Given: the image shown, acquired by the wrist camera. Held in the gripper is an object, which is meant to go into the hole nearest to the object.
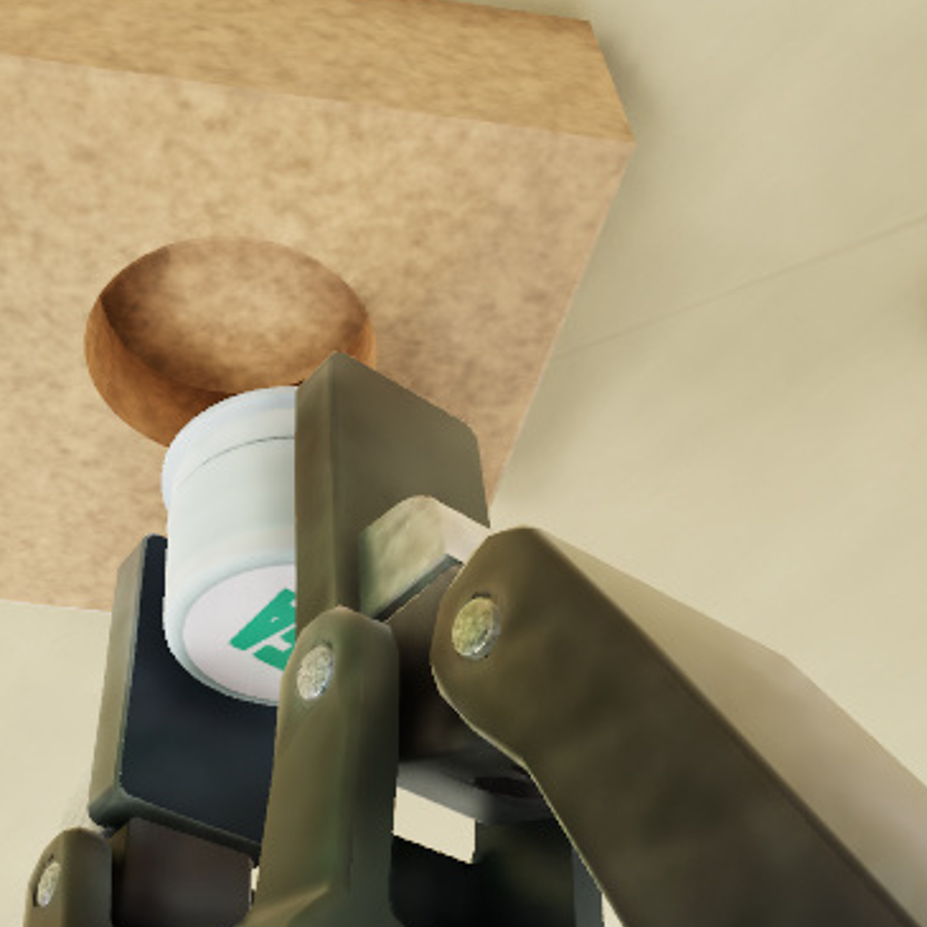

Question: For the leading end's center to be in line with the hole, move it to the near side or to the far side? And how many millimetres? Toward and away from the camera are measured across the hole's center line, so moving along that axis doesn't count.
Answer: 6.5 mm to the near side

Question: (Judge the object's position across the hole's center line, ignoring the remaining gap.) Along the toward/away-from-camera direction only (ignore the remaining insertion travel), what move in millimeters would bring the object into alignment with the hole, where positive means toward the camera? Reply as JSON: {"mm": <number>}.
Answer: {"mm": 6.5}

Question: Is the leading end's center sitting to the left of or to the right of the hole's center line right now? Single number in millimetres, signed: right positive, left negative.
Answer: 8.7

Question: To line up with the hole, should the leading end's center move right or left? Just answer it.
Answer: left

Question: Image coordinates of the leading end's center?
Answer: (293, 482)

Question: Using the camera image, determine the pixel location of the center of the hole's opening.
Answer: (230, 357)

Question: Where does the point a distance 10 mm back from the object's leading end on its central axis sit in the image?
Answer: (294, 543)

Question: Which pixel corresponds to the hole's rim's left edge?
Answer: (84, 351)

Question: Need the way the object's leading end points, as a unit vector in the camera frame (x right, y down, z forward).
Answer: [0.01, -0.69, 0.73]

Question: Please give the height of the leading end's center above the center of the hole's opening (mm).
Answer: 16.0

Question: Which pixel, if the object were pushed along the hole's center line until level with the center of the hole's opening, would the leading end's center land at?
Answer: (294, 396)

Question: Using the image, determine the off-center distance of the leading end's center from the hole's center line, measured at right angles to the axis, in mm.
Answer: 10.8
